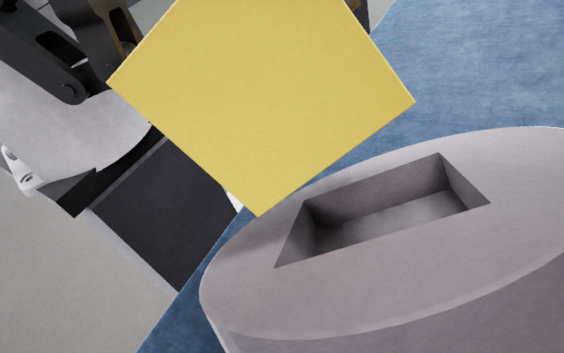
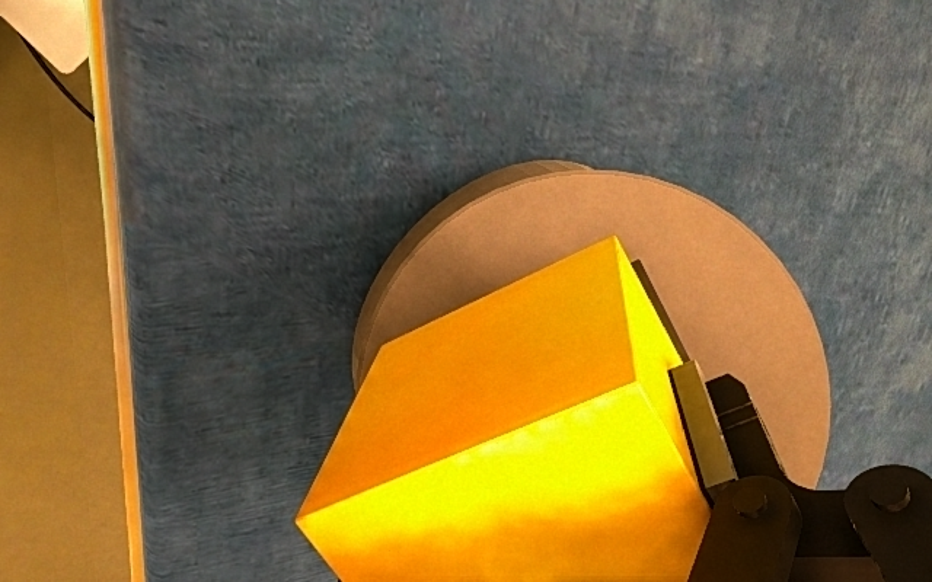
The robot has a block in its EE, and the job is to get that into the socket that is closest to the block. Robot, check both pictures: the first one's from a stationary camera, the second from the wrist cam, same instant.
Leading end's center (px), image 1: [321, 128]
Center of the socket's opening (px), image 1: [368, 201]
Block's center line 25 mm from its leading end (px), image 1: [283, 85]
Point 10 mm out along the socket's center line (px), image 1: [359, 179]
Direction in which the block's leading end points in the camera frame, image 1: [0.66, 0.65, 0.37]
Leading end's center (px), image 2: [553, 396]
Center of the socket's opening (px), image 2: [589, 406]
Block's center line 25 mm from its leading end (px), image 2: [551, 452]
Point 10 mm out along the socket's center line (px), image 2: [593, 412]
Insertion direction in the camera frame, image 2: [0.05, -0.02, 1.00]
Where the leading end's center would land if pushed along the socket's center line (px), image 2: [546, 379]
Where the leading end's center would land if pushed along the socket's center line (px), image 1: [350, 196]
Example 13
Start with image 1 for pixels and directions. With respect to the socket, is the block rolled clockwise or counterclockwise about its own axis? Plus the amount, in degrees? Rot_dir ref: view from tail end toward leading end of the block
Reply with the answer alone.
1° counterclockwise
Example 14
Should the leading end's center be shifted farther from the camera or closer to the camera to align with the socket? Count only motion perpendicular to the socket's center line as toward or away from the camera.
Closer
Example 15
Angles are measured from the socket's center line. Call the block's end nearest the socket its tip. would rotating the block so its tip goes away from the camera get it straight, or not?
no
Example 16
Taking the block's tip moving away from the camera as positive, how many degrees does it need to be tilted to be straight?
-17°
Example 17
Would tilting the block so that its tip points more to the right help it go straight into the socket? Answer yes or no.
no
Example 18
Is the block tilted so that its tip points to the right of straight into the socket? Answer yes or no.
yes
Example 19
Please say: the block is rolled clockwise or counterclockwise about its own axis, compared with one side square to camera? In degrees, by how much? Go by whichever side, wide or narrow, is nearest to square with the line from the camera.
11° clockwise
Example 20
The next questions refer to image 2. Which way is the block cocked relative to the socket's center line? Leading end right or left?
Right
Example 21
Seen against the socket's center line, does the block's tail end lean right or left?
Left
